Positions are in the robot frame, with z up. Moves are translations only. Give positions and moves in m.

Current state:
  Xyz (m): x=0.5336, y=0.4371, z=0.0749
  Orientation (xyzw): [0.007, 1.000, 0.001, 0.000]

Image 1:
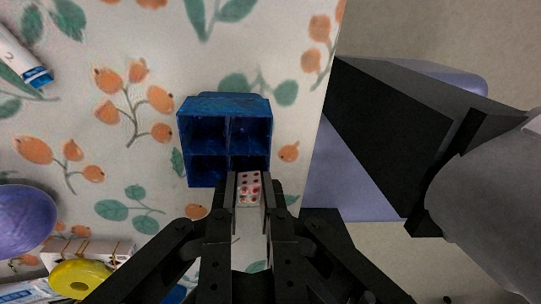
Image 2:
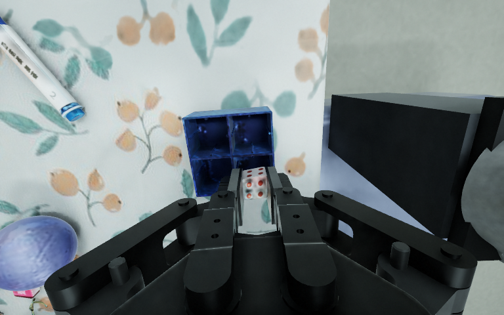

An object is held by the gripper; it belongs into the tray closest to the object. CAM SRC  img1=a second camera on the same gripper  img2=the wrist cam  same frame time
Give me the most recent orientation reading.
[0.007, 1.000, 0.001, 0.000]
